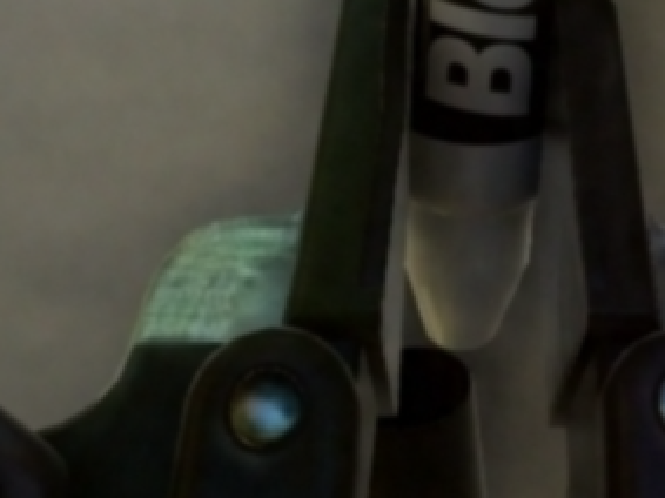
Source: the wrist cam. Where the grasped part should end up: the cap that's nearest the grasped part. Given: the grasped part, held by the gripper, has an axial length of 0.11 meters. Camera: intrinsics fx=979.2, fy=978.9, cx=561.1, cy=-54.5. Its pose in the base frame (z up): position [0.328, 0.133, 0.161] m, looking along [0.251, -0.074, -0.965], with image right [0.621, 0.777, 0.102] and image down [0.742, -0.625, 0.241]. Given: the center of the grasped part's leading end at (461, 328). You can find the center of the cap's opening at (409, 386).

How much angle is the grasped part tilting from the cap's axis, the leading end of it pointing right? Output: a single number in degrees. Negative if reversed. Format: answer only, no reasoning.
-5
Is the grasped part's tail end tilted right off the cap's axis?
Yes
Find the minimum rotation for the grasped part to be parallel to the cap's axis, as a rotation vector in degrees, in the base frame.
[-1, -1, 5]
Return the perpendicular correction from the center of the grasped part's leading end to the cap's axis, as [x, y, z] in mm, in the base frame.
[-4.1, -5.1, -3.1]
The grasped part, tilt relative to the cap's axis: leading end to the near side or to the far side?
Far side
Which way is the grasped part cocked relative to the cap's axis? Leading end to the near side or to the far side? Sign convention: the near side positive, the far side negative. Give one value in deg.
-2
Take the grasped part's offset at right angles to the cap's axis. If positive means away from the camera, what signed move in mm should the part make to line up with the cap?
+3 mm
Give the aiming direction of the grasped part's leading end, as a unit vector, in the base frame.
[0.73, -0.69, -0.02]
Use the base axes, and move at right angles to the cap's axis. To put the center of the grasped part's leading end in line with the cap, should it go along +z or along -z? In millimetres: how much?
-z, 3 mm
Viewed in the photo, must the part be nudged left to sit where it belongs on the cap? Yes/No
Yes
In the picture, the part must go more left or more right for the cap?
More left
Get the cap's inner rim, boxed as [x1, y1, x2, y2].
[347, 347, 469, 429]
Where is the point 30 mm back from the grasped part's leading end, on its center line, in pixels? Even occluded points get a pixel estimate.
(476, 90)
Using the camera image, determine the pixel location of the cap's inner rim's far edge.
(409, 348)
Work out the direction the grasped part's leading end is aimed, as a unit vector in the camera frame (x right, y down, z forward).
[-0.08, 0.96, 0.26]
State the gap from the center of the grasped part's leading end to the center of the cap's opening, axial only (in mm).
10 mm
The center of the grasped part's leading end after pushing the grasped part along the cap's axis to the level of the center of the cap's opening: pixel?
(463, 399)
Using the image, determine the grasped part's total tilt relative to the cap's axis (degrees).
5°
